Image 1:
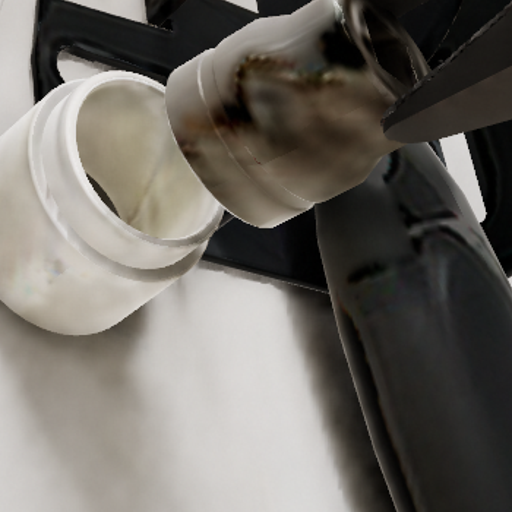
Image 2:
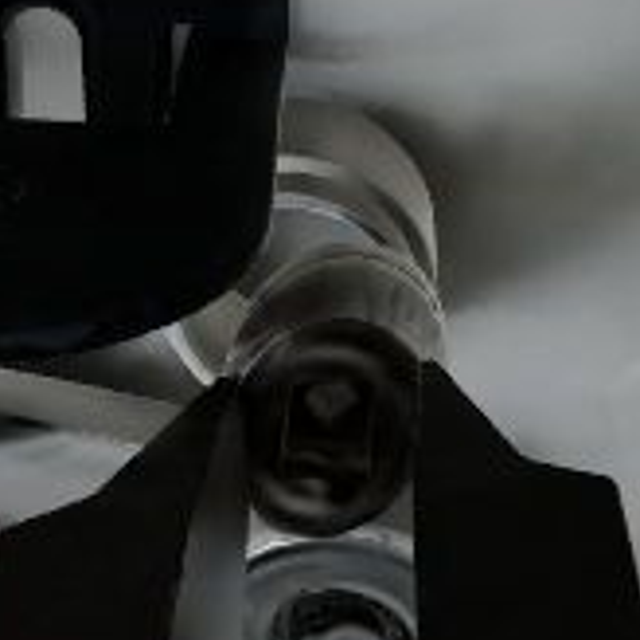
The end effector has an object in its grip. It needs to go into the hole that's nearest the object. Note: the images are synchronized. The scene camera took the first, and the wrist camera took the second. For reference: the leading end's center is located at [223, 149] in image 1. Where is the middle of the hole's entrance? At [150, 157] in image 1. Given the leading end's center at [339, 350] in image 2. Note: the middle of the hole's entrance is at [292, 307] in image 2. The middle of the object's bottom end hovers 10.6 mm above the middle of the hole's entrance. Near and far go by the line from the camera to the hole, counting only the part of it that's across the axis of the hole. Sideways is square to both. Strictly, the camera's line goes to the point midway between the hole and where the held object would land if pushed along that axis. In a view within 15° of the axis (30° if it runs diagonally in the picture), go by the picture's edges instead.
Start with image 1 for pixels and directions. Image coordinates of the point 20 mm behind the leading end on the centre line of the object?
[365, 62]

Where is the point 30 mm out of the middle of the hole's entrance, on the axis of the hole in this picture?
[315, 14]

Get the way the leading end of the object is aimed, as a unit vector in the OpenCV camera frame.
[-0.75, 0.52, 0.41]

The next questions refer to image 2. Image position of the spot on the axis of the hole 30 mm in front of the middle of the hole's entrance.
[275, 498]

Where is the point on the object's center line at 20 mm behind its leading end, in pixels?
[331, 436]

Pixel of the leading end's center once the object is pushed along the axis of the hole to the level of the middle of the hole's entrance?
[341, 290]

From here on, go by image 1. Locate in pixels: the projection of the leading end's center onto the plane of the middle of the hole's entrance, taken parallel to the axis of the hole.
[167, 195]

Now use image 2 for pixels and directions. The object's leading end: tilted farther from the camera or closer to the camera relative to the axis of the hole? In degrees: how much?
Farther, 11°

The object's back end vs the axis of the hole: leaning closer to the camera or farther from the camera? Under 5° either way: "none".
Closer

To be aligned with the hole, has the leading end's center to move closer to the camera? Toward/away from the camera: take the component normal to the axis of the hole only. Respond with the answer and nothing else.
No

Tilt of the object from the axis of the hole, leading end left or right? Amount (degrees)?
Right, 1°
